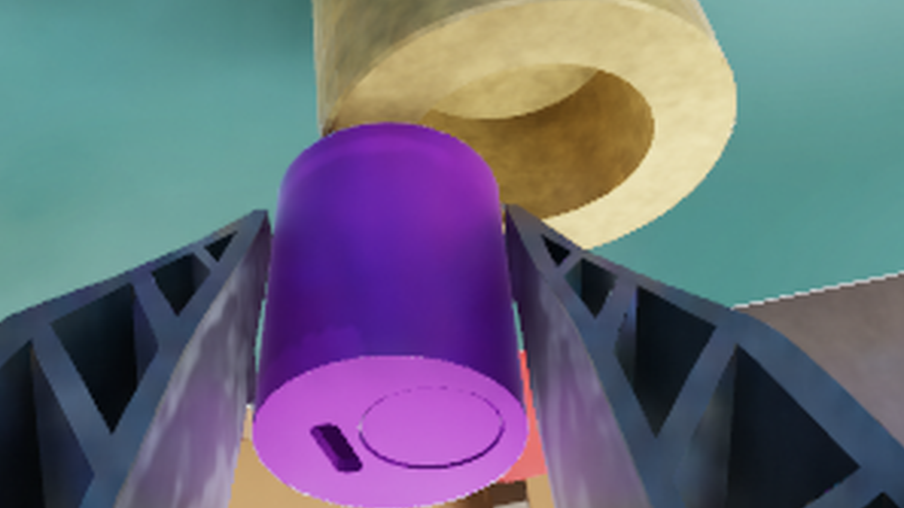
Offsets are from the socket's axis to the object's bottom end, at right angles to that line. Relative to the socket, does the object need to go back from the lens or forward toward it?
Forward toward the lens, 2 mm.
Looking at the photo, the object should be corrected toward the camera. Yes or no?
Yes
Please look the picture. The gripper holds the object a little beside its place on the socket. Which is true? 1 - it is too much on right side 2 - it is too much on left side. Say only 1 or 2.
2
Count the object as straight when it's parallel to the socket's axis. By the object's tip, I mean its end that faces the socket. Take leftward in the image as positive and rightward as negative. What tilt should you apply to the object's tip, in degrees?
4°
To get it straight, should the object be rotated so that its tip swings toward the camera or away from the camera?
Toward the camera
